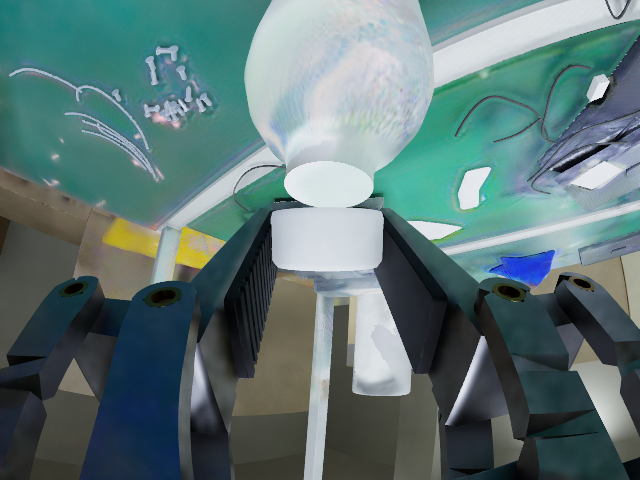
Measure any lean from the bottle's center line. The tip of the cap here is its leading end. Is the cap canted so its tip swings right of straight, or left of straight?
Left
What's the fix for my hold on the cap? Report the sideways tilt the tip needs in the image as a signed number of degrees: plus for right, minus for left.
4°
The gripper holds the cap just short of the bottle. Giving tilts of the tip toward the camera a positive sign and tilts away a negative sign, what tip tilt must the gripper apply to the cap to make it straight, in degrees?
-22°
